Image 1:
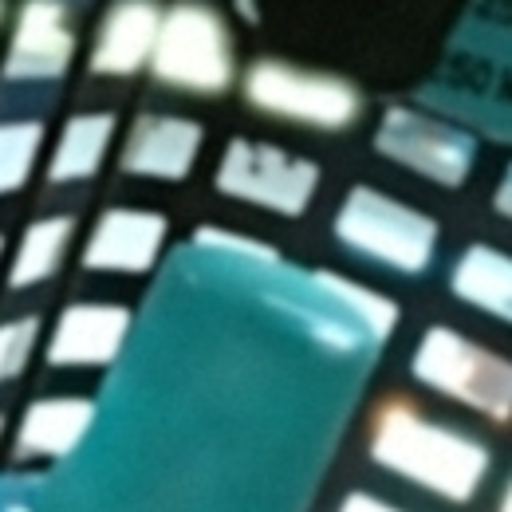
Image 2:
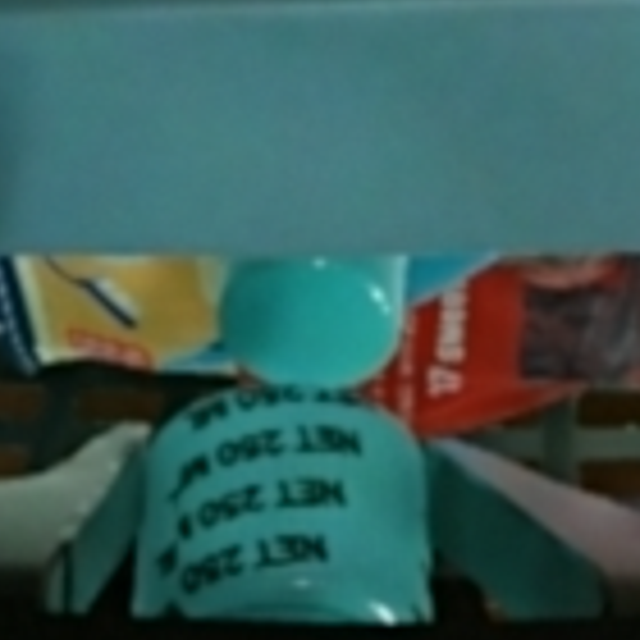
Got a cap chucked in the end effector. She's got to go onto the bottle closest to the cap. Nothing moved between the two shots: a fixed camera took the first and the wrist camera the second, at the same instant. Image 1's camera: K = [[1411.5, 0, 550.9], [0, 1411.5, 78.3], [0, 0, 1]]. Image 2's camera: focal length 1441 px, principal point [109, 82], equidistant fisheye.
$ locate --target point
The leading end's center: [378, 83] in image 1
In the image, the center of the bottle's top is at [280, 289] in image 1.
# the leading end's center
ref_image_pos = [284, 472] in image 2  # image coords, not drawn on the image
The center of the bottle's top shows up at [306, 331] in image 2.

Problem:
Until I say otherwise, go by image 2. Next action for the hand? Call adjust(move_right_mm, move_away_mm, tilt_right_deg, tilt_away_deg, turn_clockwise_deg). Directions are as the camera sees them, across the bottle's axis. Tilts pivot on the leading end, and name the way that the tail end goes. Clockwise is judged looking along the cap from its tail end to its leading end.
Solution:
adjust(0.6, -0.2, -5, 1, 0)
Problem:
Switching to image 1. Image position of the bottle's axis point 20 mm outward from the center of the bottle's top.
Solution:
[361, 118]
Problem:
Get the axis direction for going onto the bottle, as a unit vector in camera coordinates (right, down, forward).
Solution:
[-0.43, 0.90, 0.05]
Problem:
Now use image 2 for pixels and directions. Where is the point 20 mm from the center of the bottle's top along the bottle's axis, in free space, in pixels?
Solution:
[292, 446]
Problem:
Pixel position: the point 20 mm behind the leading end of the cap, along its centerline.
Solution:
[282, 609]
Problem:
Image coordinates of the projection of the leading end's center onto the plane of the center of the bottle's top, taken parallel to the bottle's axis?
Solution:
[302, 331]
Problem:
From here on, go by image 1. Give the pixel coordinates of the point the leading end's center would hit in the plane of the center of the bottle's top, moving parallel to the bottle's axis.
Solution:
[279, 290]
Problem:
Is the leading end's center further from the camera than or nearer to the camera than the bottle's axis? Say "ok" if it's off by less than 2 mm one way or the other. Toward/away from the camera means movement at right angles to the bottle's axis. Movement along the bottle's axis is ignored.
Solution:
ok
